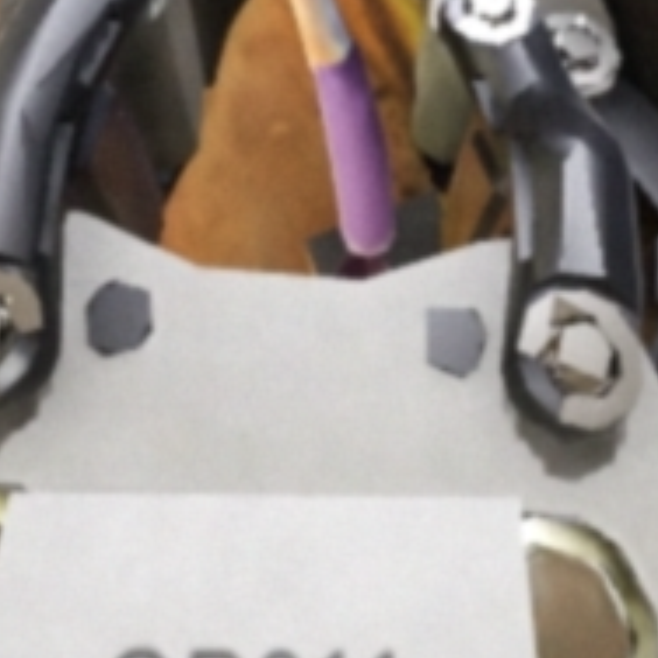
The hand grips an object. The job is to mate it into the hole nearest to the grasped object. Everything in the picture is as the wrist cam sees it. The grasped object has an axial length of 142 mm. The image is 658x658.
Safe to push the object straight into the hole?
Not yet. Shift the object 2.6 mm left and 4.1 mm to the near side. Then push it straight in.
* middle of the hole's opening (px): (363, 278)
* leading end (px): (368, 232)
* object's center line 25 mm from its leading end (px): (361, 170)
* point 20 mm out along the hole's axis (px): (358, 234)
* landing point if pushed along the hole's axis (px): (372, 261)
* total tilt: 1°
